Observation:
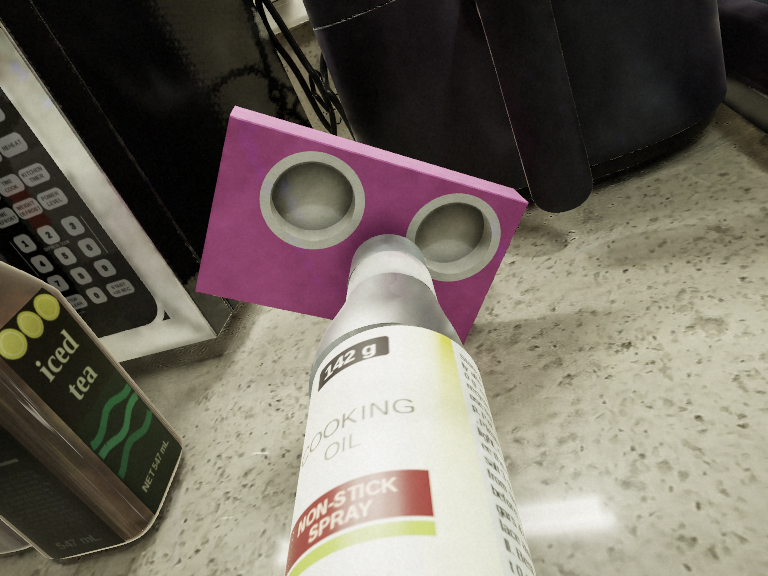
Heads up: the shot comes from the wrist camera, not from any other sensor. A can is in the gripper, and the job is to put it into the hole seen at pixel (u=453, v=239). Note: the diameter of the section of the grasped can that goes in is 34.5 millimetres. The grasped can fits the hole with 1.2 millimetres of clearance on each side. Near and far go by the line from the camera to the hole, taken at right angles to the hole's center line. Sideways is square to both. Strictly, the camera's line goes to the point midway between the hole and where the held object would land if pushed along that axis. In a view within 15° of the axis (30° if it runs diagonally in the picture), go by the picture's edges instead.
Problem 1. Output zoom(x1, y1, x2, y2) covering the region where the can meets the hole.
zoom(200, 120, 560, 480)
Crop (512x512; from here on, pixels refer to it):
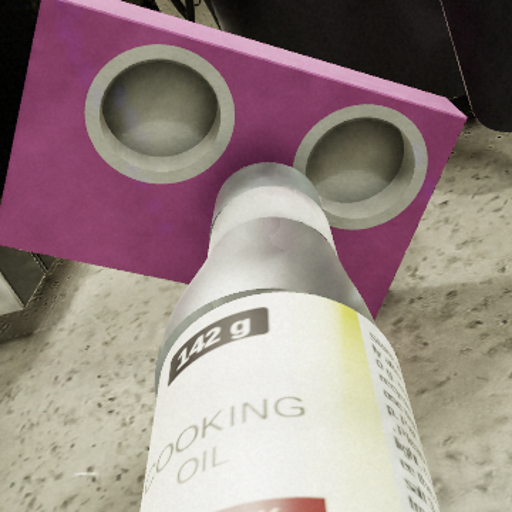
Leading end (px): (267, 208)
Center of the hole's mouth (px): (360, 169)
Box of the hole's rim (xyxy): [305, 117, 414, 218]
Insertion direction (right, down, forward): [-0.14, -0.47, 0.87]
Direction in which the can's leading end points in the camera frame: [-0.02, -0.48, 0.88]
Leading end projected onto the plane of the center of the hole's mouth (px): (263, 195)
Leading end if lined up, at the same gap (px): (367, 181)
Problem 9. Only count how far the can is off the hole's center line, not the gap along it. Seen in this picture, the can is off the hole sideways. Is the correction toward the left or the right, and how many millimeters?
Toward the right, 32 mm
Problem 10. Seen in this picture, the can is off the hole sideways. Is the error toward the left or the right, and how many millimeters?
Toward the left, 32 mm
